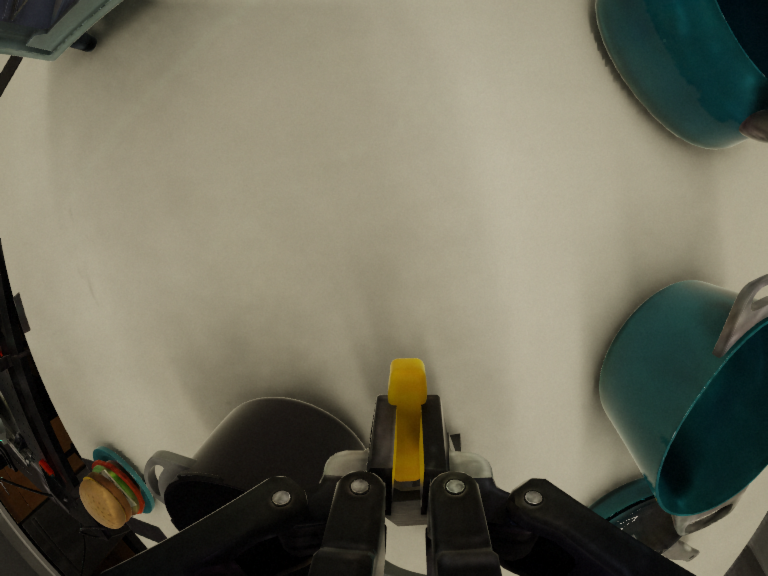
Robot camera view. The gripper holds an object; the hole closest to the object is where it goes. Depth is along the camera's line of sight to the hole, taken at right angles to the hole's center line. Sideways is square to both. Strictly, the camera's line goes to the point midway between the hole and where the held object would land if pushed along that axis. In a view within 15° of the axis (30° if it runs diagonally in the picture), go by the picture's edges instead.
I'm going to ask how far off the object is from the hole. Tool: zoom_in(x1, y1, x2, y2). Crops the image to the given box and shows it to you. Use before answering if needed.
zoom_in(300, 380, 460, 540)
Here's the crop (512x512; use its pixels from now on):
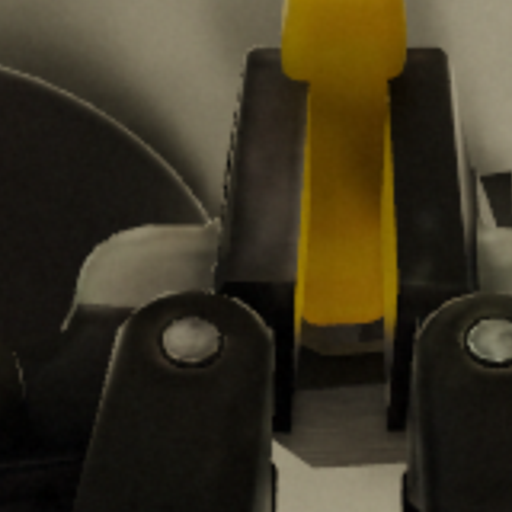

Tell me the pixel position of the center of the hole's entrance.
[362, 289]

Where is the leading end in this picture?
[340, 301]

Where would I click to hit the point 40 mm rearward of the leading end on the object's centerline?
[342, 59]

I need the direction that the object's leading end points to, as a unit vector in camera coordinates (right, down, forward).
[0.03, 0.95, 0.32]

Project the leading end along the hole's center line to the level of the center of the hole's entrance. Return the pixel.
[343, 305]

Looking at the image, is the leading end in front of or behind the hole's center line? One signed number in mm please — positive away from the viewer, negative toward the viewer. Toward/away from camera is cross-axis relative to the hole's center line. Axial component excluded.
-0.4

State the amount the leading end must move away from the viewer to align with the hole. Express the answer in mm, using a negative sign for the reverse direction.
0.4

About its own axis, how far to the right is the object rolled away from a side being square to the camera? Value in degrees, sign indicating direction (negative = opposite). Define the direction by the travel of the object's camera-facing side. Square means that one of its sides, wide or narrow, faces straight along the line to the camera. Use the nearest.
2

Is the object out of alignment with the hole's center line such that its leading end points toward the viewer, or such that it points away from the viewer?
toward

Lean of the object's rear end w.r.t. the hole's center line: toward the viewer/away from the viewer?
away

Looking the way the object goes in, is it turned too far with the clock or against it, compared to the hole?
Against it

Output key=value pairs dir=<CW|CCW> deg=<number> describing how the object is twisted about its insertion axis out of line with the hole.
dir=CCW deg=4

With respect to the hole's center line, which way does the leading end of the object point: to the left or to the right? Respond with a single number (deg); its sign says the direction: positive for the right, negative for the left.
-22

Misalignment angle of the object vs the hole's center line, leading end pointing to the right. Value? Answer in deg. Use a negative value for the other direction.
-22
